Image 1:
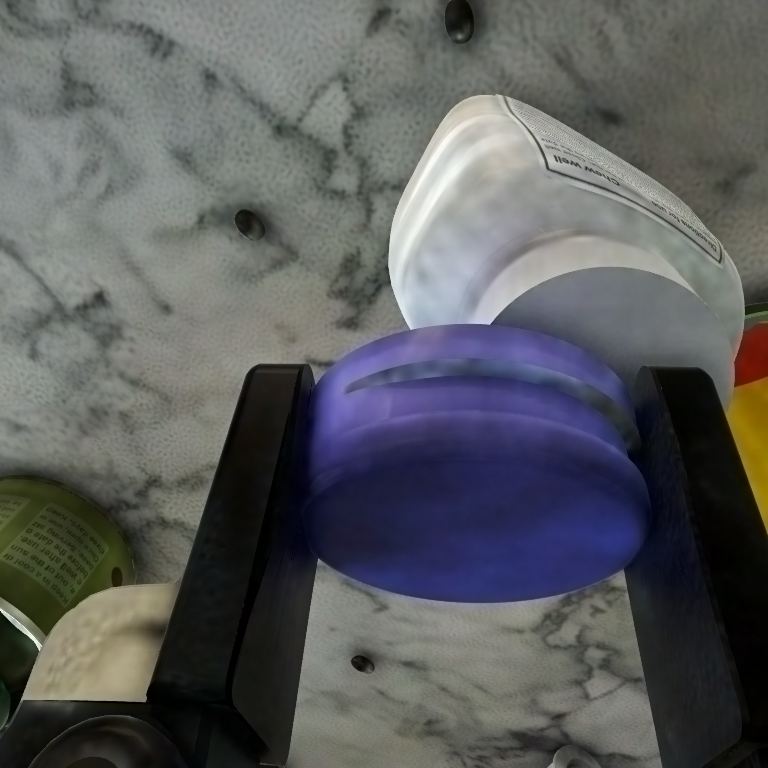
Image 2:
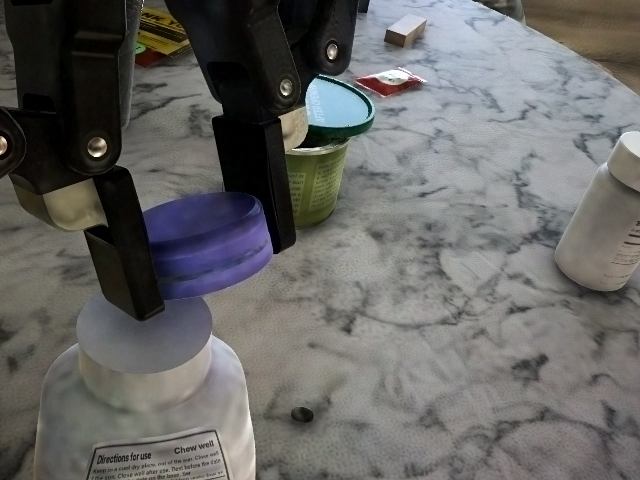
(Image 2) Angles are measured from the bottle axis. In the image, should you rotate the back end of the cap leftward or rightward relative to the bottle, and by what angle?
Rightward, 16°
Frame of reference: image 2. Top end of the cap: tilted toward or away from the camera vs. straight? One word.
away
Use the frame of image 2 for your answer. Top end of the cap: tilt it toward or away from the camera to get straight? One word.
toward
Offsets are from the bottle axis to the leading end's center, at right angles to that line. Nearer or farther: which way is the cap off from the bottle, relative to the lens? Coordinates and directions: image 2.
Farther
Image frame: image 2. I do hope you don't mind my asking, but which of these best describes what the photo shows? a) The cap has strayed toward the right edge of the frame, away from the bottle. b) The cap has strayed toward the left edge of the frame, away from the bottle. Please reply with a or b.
a
